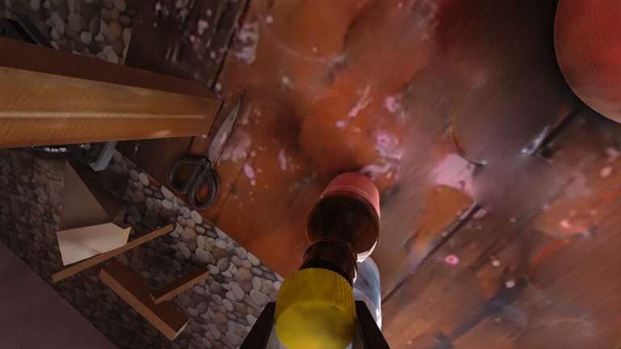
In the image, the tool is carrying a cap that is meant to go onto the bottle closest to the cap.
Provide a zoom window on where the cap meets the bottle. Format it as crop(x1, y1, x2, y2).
crop(260, 219, 390, 349)
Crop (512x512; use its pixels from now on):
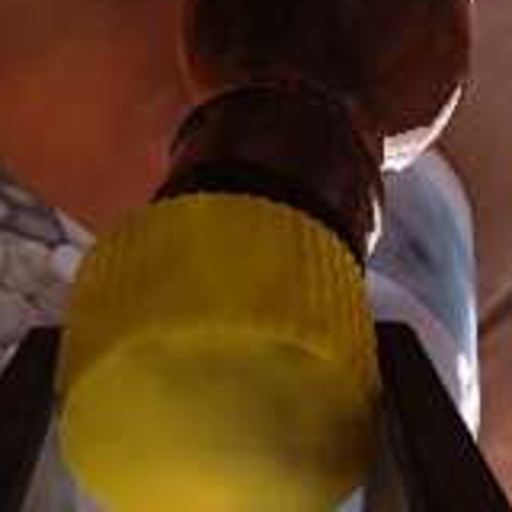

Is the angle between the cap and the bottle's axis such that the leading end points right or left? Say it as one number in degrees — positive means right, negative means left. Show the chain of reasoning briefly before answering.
Leading end at (218,304)
10 mm back along its center line: (217,398)
If it were straight, that would be at (191,382)
The difference has a component of 30.6 px right
At about 10.93 px/mm, that's 30.6 / 10.93 = 2.8 mm
Its rear end leans asin(2.8 / 10) = 16° that way, so its leading end points left
Answer: -16

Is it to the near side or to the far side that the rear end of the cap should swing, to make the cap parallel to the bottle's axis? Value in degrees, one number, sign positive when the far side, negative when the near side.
-5
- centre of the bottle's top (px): (248,263)
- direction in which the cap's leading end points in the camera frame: [0.03, -0.38, 0.93]
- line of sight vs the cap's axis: 51°
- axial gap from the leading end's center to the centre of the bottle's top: 5.3 mm
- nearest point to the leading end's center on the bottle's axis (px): (237,298)
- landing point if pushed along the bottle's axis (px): (230,269)
